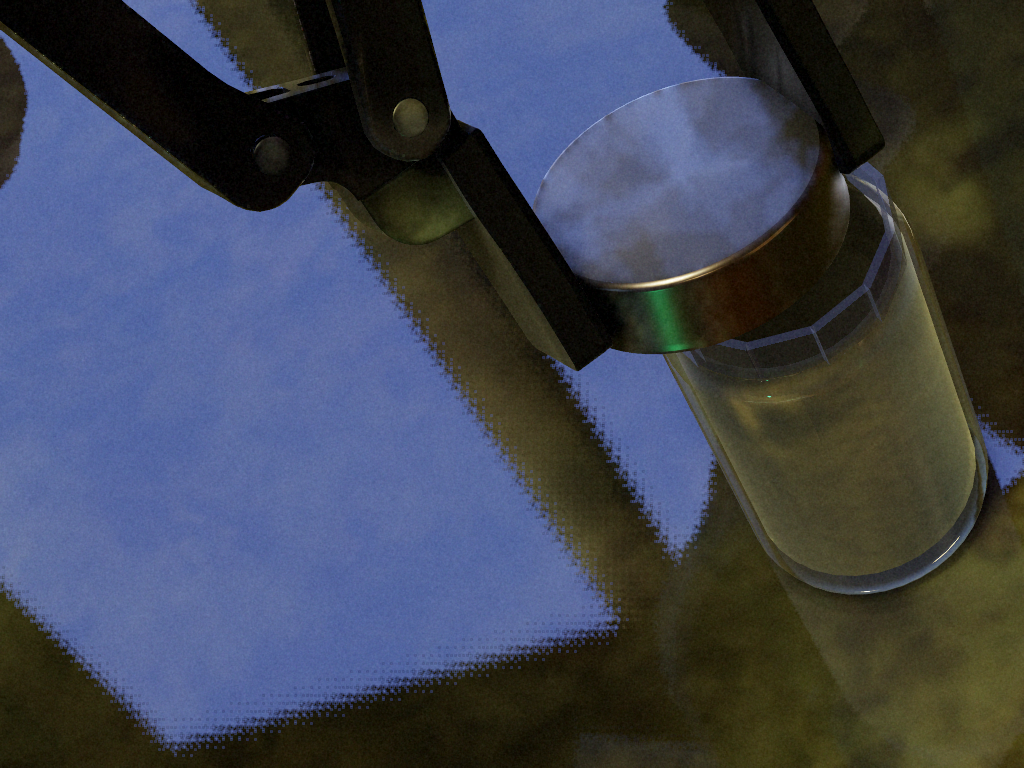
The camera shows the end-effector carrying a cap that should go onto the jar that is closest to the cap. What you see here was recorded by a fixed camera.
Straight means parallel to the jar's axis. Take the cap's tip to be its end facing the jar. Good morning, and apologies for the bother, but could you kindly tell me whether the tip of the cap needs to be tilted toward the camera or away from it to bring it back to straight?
Away
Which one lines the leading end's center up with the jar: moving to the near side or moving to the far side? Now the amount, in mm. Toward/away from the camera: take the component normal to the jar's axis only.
far side, 1.6 mm
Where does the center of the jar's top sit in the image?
(763, 236)
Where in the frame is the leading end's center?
(700, 242)
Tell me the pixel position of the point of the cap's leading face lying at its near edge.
(743, 337)
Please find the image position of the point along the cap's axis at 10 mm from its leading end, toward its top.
(680, 191)
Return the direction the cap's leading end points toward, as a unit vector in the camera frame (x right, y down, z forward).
[0.34, 0.68, 0.65]
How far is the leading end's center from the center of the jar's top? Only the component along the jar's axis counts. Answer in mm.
7.1 mm
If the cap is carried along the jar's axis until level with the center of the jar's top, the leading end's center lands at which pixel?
(713, 268)
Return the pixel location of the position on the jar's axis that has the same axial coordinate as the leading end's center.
(751, 209)
